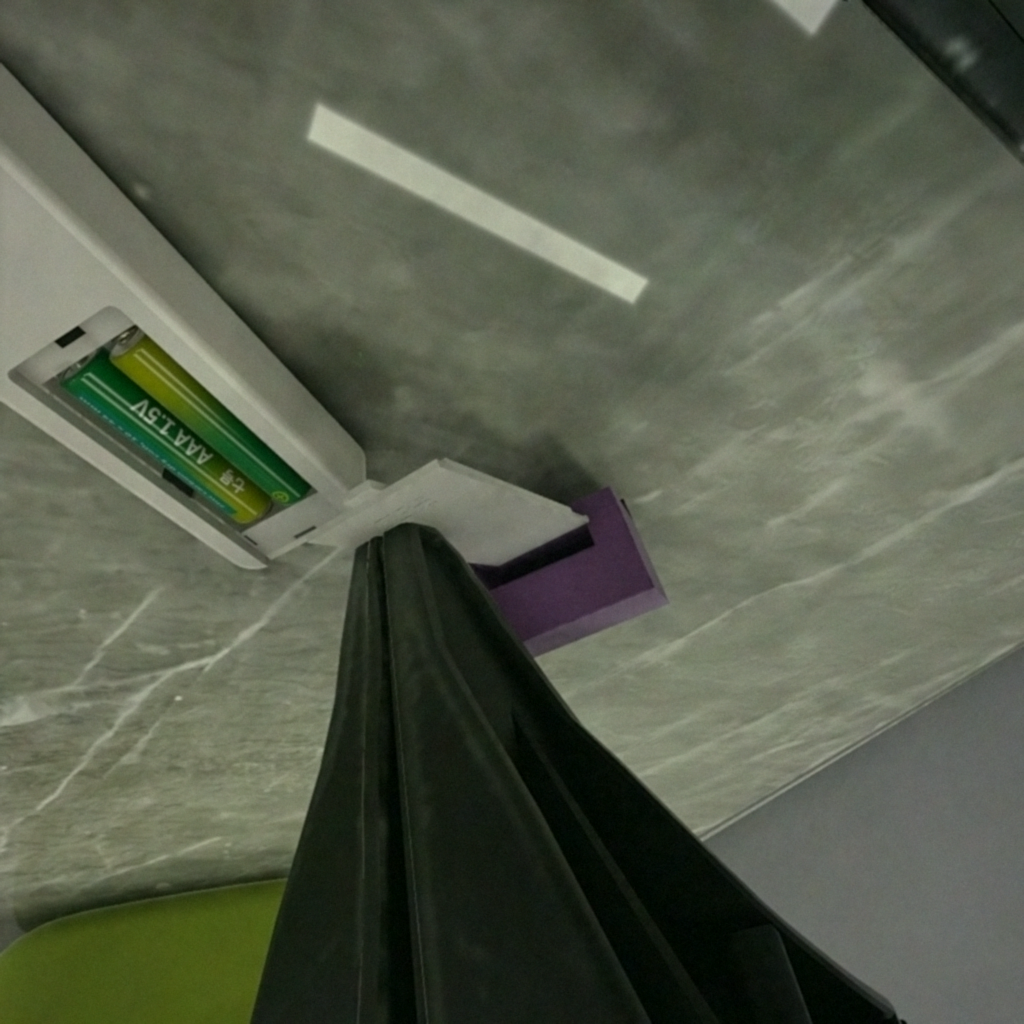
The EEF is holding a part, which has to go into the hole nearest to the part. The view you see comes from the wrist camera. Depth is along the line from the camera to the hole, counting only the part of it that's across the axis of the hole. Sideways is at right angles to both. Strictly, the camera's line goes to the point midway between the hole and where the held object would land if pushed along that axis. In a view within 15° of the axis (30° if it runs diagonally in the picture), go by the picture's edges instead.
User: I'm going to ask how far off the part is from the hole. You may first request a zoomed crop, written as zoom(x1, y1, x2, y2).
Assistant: zoom(220, 280, 690, 750)
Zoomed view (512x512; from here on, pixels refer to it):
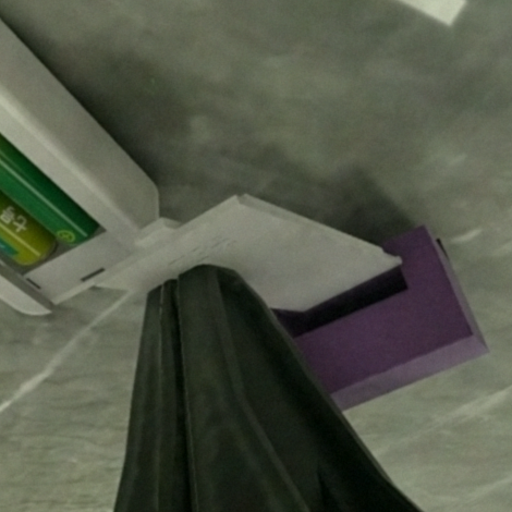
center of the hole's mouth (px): [340, 300]
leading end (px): [351, 285]
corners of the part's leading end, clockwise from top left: [303, 304], [399, 256], [403, 264], [306, 311]
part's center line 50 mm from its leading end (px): [213, 252]
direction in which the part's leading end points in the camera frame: [0.43, 0.13, 0.89]
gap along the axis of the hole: 1.7 mm
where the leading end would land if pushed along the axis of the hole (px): [354, 286]
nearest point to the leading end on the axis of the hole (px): [338, 299]
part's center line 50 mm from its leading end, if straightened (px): [251, 219]

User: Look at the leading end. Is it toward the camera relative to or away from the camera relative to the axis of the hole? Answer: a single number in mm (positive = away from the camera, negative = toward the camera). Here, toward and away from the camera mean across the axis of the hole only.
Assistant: -1.0

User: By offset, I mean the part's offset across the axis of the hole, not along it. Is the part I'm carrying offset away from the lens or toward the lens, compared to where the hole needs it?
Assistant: It's offset toward the lens.

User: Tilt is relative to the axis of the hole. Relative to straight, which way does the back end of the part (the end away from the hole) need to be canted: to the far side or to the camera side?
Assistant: Camera side

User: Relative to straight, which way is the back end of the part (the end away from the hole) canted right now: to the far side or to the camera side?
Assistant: Far side

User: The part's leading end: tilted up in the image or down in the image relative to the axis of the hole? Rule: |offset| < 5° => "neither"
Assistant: up

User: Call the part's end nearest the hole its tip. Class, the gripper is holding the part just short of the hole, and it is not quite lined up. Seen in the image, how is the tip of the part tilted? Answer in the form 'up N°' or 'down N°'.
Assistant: up 8°
